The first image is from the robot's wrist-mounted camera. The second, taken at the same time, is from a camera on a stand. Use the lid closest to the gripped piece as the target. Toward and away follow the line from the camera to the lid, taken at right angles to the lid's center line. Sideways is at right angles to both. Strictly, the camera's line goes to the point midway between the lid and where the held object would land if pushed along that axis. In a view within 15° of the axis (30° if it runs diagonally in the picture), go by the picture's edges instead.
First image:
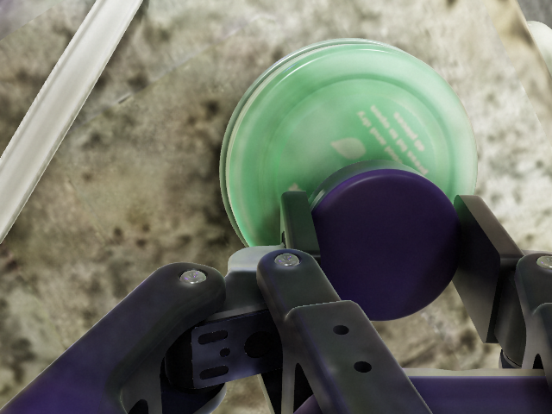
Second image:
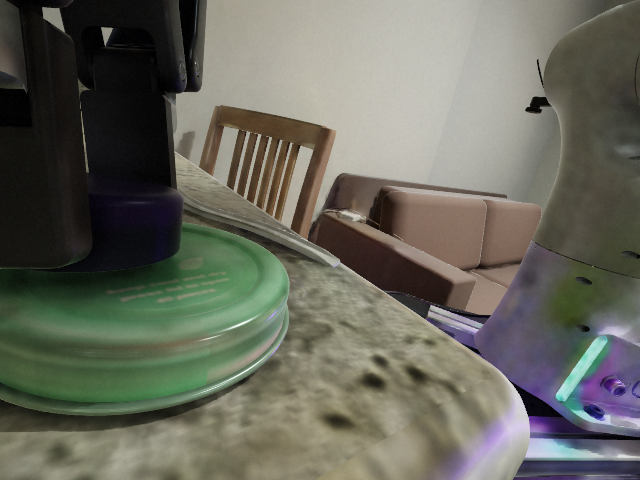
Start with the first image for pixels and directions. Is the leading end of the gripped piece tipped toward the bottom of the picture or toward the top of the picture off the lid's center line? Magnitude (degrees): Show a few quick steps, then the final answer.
Leading end at (372, 232)
10 mm back along its center line: (381, 243)
If it were straight, that would be at (385, 242)
The difference has a component of 0.9 px toward the bottom of the picture
At about 3.77 px/mm, that's 0.9 / 3.77 = 0.2 mm
Its back end leans asin(0.2 / 10) = 1° that way, so its leading end points toward the top of the picture
Final answer: up, 1 deg

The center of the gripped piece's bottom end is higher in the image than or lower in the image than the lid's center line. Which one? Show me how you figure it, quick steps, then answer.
Leading end at (372, 232), lid at (358, 177)
Gap along the axis ≈ 3.3 mm
Pushed straight on, it lands at (369, 228)
Its miss has a component of 51.8 px toward the bottom of the picture
Scale that way ≈ 3.6 px/mm
Offset = 51.8 / 3.6 = 14.4 mm
Final answer: lower

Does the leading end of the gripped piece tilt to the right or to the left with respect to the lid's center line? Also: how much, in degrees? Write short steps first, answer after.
Leading end at (372, 232)
10 mm back along its center line: (381, 243)
If it were straight, that would be at (385, 242)
The difference has a component of 3.8 px to the left
At about 3.79 px/mm, that's 3.8 / 3.79 = 1.0 mm
Its back end leans asin(1.0 / 10) = 6° that way, so its leading end points to the right
Final answer: right, 6 deg

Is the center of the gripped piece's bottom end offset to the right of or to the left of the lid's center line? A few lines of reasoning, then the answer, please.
Leading end at (372, 232), lid at (358, 177)
Gap along the axis ≈ 3.3 mm
Pushed straight on, it lands at (369, 228)
Its miss has a component of 12.2 px to the right
Scale that way ≈ 3.57 px/mm
Offset = 12.2 / 3.57 = 3.4 mm
Final answer: right
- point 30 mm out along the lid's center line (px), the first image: (397, 203)
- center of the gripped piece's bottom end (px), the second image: (88, 244)
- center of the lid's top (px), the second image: (157, 260)
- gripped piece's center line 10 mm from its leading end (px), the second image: (89, 202)
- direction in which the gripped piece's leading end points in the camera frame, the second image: [-0.17, 0.96, 0.21]
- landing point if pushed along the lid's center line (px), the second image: (89, 256)

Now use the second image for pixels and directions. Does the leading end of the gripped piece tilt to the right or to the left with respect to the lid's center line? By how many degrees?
left, 1 deg
